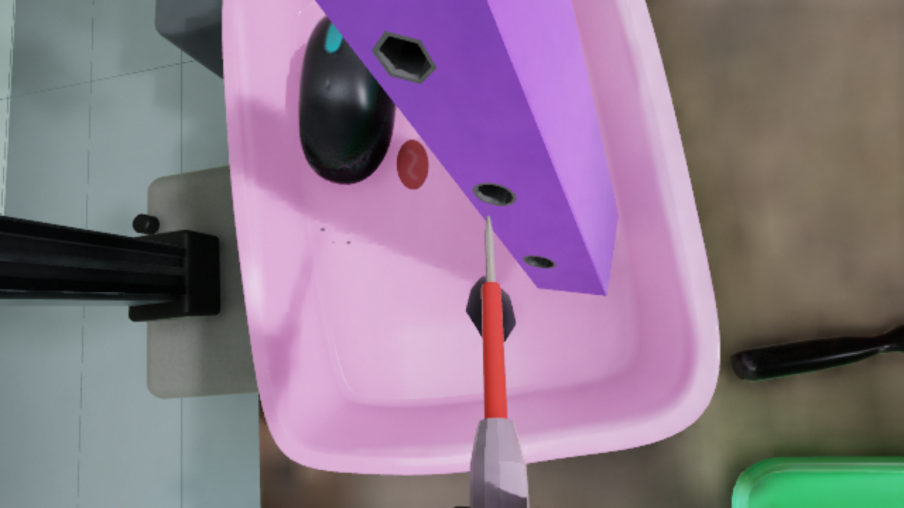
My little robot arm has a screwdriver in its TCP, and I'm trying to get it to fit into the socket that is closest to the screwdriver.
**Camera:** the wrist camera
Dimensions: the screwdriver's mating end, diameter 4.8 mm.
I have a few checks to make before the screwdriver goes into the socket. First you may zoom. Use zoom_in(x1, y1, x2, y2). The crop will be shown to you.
zoom_in(400, 170, 560, 330)
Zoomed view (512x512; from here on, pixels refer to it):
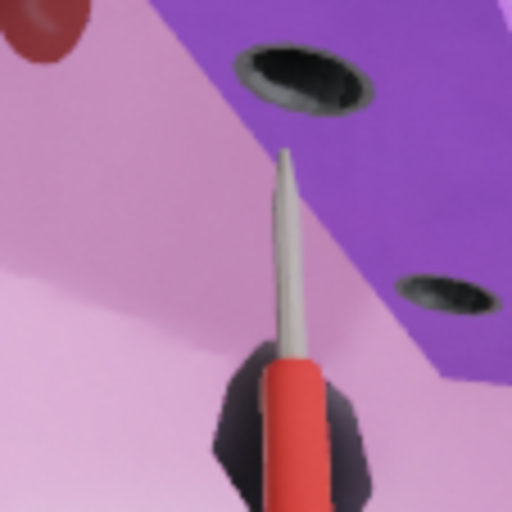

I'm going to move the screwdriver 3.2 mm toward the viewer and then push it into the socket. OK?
Not yet. Tilt the screwdriver's back end 13 degrees to the left and 16 degrees away from the viewer, pivoting on its leading end. Then make that move, and push it straight in.

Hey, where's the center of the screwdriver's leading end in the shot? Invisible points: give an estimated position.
(284, 152)

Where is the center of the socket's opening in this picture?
(303, 81)

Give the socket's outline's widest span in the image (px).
121 px

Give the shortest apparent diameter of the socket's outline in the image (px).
56 px

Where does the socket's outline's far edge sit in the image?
(296, 107)

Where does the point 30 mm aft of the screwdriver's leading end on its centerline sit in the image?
(296, 464)

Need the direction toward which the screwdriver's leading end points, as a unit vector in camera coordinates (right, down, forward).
[0.02, -0.82, 0.57]

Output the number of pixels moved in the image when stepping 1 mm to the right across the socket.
11.8

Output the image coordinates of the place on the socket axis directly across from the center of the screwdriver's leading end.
(289, 137)

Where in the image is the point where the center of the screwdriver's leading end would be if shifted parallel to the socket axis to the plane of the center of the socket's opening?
(298, 97)
